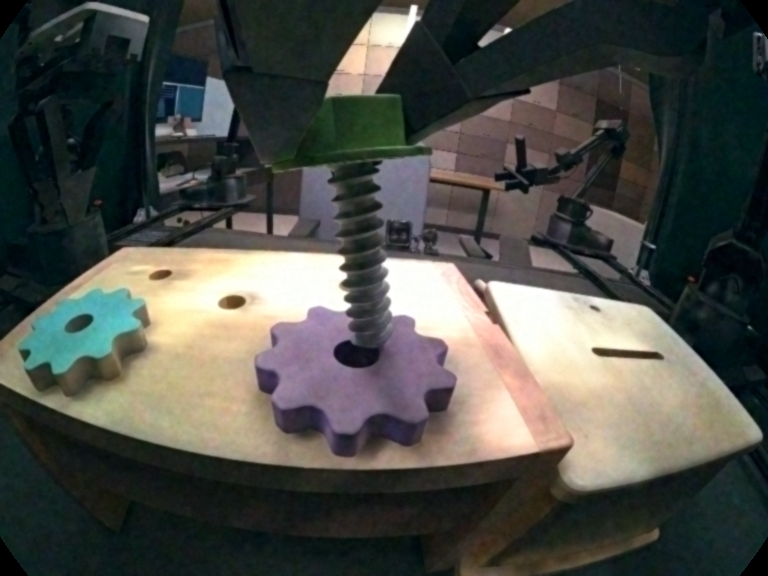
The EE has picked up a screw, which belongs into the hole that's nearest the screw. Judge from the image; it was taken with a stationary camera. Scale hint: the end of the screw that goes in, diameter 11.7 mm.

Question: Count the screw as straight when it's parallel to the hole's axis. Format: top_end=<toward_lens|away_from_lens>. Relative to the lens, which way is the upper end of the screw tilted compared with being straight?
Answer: top_end=away_from_lens

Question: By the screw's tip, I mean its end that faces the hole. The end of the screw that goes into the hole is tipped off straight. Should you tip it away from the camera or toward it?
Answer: away

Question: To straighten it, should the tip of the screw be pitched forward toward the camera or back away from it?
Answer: The tip should be pitched back away from the camera.

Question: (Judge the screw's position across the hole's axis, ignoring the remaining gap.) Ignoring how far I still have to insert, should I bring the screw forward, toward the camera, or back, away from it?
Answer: I should bring it forward.

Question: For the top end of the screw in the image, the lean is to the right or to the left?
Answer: left

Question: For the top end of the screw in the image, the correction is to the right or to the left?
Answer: right

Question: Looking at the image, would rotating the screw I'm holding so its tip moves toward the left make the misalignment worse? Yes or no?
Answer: No

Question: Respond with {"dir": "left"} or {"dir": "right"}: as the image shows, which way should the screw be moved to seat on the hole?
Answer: {"dir": "left"}
